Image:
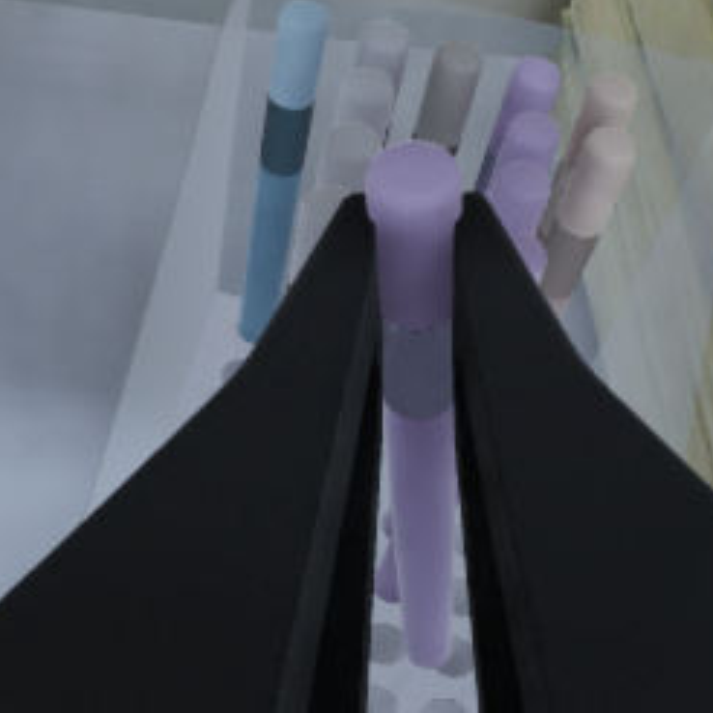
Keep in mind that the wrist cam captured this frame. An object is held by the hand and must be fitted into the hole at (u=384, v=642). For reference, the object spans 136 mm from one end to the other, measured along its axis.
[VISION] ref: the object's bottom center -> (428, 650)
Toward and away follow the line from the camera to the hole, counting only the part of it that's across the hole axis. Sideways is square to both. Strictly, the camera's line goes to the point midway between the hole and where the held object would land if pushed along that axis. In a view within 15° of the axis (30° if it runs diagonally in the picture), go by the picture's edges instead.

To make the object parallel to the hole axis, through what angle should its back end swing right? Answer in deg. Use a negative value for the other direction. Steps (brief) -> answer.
Bottom at (428, 650)
50 mm back along its center line: (424, 550)
If it were straight, that would be at (492, 547)
The difference has a component of 57.2 px left
At about 6.71 px/mm, that's 57.2 / 6.71 = 8.5 mm
Its back end leans asin(8.5 / 50) = 10° that way, so its bottom points right
So: 10
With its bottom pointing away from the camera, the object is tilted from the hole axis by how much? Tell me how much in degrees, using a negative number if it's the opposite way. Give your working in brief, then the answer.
Bottom at (428, 650)
50 mm back along its center line: (424, 550)
If it were straight, that would be at (492, 547)
The difference has a component of 29.8 px towards the camera
At about 5.76 px/mm, that's 29.8 / 5.76 = 5.2 mm
Its back end leans asin(5.2 / 50) = 6° that way, so its bottom points away from the camera
So: 6
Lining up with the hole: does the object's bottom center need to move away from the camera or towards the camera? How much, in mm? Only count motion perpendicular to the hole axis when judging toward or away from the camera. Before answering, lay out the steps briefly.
Bottom at (428, 650), hole at (384, 642)
Gap along the axis ≈ 9.2 mm
Pushed straight in, it lands at (419, 664)
Its miss has a component of 4.2 px towards the camera
Scale that way ≈ 4.59 px/mm
Offset = 4.2 / 4.59 = 0.9 mm
So: 0.9 mm away
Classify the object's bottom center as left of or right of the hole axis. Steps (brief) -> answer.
Bottom at (428, 650), hole at (384, 642)
Gap along the axis ≈ 9.2 mm
Pushed straight in, it lands at (419, 664)
Its miss has a component of 41.3 px right
Scale that way ≈ 5.21 px/mm
Offset = 41.3 / 5.21 = 7.9 mm
So: right
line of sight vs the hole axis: 21 deg
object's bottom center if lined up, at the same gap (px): (392, 627)
